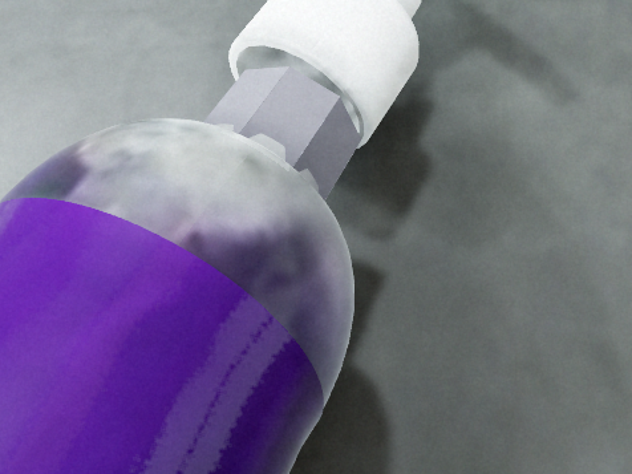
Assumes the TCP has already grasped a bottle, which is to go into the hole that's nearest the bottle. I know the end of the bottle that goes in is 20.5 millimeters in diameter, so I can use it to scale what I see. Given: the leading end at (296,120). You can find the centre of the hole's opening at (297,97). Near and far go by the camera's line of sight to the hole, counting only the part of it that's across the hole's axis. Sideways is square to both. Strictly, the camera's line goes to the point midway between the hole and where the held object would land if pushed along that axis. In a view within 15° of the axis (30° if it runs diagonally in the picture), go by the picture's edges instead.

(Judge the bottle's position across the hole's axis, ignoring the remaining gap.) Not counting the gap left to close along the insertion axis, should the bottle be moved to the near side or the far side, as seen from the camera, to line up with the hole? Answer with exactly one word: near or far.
far
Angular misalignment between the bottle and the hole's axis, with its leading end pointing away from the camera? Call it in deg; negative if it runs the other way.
11
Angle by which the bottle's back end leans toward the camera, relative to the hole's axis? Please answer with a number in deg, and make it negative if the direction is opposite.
11
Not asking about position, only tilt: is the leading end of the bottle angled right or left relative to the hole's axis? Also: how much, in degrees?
Left, 1°
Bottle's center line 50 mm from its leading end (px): (104,400)
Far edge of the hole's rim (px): (279,122)
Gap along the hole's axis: 6.0 mm
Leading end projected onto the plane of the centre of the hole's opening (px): (316,92)
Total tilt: 11°
